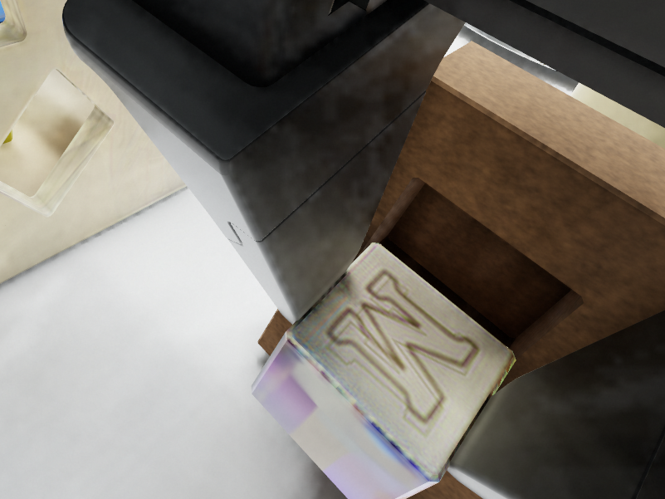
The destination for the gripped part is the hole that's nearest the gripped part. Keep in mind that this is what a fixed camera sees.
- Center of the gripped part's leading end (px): x=411, y=324
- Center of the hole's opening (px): x=448, y=283
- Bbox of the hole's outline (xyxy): [347, 174, 587, 388]
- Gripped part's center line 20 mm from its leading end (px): x=356, y=391
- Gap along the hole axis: 5.5 mm
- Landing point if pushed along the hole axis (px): x=423, y=311

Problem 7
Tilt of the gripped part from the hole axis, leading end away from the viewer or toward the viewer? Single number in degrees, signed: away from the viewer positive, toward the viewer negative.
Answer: -8

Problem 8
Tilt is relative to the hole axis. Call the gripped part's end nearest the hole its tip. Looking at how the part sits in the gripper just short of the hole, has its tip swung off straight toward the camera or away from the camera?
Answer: Its tip has swung 8° toward the camera.

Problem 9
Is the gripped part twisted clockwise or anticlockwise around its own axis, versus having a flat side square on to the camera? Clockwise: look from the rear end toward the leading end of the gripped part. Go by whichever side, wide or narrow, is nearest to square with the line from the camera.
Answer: Clockwise

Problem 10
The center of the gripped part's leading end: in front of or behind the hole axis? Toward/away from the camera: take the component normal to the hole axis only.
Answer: Behind

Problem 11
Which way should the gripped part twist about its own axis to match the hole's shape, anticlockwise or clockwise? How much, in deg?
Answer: 1° anticlockwise
